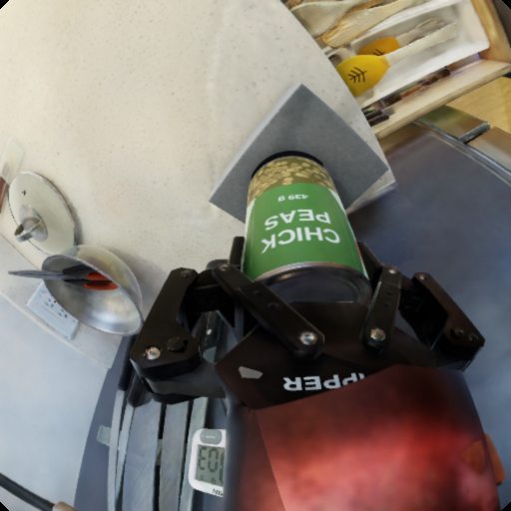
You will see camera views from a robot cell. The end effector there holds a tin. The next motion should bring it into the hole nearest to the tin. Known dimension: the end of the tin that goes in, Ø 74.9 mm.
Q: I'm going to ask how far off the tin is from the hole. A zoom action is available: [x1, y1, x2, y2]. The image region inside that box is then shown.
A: [170, 100, 430, 360]
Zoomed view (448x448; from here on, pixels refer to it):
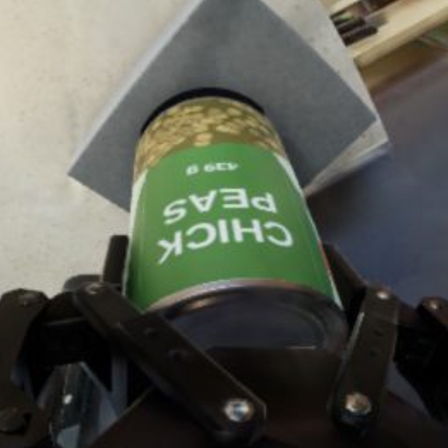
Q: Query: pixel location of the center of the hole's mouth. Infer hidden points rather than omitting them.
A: (209, 157)
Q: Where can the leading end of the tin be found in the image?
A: (209, 163)
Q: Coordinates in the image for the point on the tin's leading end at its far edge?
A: (219, 217)
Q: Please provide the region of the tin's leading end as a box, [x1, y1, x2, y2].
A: [135, 96, 281, 218]
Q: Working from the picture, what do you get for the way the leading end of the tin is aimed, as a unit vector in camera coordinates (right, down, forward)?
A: [0.02, -0.74, 0.67]
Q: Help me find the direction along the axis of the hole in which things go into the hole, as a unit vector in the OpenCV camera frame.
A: [0.04, -0.65, 0.76]
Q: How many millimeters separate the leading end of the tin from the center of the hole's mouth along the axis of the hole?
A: 7 mm
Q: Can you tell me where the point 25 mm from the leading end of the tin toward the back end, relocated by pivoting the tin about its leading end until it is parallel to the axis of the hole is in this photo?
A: (213, 187)
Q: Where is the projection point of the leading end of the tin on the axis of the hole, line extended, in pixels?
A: (210, 163)
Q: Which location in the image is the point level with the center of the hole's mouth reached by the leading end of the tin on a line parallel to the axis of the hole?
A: (208, 156)
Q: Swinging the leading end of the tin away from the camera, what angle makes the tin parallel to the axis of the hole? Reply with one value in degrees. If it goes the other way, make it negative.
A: 7
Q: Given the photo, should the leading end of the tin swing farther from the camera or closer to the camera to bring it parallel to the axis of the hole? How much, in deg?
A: 7 deg farther
